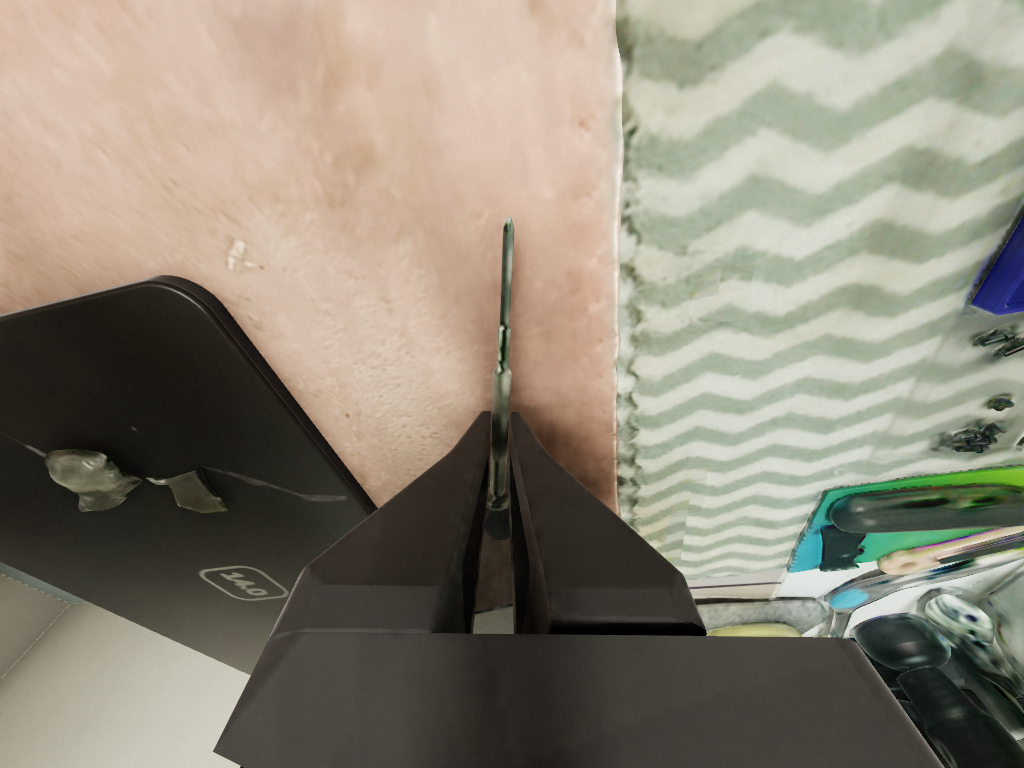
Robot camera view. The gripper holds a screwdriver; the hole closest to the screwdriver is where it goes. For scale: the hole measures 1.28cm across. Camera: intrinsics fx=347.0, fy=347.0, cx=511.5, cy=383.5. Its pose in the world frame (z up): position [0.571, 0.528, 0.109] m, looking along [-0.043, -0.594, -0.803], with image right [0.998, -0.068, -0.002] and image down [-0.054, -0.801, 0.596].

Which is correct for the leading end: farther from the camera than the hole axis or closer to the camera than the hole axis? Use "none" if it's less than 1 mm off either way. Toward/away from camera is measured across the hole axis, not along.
farther
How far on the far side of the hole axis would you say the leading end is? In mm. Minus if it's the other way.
8.3
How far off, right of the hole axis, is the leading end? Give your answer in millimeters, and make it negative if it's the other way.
-0.1
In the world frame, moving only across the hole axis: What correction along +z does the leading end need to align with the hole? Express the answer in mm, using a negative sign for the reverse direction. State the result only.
8.1
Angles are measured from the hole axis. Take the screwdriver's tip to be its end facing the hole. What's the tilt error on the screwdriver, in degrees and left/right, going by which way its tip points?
9° left
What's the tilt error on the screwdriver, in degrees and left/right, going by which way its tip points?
9° left
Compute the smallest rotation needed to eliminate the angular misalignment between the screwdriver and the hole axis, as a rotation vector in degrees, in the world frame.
[5, 0, 8]
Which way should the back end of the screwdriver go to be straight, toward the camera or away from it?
Toward the camera, by 4°.
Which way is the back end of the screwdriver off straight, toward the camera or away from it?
Away from the camera, by 4°.
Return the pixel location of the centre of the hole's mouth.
[501, 523]
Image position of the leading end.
[497, 501]
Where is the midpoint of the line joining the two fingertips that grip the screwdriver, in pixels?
[500, 425]
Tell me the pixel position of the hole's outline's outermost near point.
[504, 539]
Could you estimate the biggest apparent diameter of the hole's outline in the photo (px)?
34
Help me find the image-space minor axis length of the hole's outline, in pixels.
30
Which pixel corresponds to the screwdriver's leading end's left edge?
[484, 503]
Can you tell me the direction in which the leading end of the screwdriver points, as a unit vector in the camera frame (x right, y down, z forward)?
[-0.05, 0.86, 0.52]
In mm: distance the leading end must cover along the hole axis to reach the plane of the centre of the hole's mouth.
2.4 mm
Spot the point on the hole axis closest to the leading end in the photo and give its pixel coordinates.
[500, 520]
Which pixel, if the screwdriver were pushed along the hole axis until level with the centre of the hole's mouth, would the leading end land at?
[497, 505]
